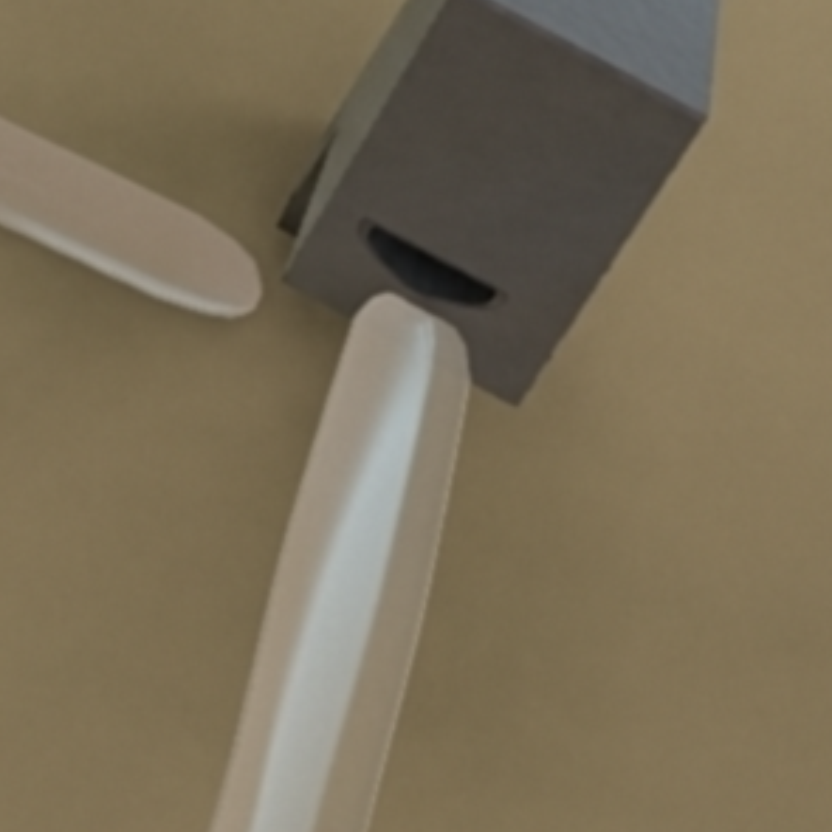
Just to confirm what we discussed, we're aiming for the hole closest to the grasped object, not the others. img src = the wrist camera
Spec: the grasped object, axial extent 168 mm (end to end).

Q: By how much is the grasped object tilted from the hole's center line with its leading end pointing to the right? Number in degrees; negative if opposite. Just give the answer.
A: -1

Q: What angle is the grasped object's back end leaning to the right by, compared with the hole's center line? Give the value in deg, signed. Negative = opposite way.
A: 1

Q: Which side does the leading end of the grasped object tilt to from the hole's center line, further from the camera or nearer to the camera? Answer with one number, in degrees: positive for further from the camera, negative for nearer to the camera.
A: 2

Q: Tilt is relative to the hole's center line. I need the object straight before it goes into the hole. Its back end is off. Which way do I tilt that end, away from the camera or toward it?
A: Away from the camera.

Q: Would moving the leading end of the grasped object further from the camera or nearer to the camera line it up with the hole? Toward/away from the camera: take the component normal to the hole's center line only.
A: nearer

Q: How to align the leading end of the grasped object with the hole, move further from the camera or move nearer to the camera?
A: nearer

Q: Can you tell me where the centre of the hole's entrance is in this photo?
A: (425, 273)

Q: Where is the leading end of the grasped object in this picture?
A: (418, 309)

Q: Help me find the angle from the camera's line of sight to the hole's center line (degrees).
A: 28°

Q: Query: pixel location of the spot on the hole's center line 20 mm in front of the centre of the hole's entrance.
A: (396, 380)

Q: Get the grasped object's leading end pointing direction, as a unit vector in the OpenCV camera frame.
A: [0.17, -0.39, 0.91]

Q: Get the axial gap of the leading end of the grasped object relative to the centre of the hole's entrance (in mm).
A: 0.6 mm

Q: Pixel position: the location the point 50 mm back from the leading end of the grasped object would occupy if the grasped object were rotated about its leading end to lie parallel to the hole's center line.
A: (333, 616)

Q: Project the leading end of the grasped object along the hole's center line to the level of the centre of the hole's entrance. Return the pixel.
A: (418, 306)
